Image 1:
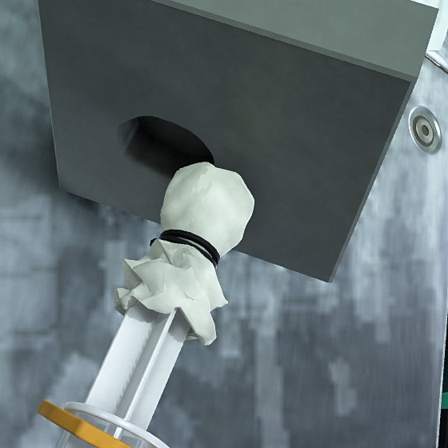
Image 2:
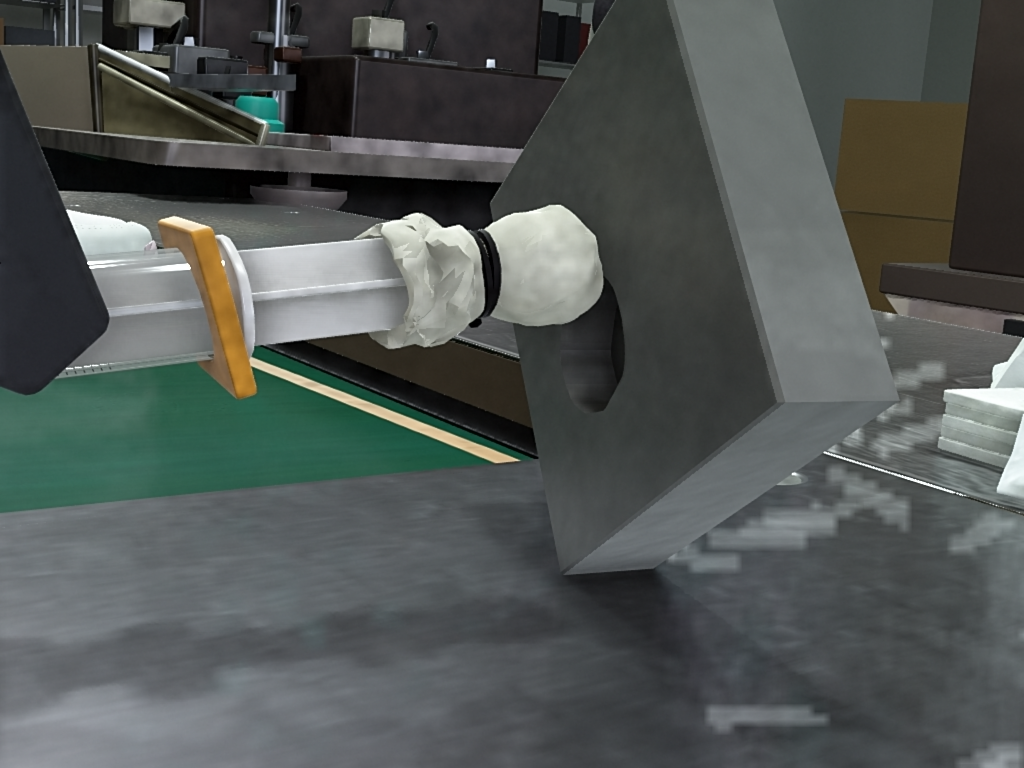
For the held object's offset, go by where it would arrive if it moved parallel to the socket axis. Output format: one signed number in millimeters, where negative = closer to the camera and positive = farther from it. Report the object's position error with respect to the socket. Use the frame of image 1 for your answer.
-9.5

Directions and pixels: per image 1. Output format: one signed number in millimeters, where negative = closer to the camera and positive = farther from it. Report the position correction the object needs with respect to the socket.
9.5

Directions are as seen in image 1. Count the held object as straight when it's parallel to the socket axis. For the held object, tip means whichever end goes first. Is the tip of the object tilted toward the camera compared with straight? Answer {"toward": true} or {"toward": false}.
{"toward": true}

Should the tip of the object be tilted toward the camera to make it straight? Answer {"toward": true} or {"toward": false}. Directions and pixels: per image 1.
{"toward": false}

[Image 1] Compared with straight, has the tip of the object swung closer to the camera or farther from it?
closer

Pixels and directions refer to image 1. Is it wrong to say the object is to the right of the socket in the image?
No
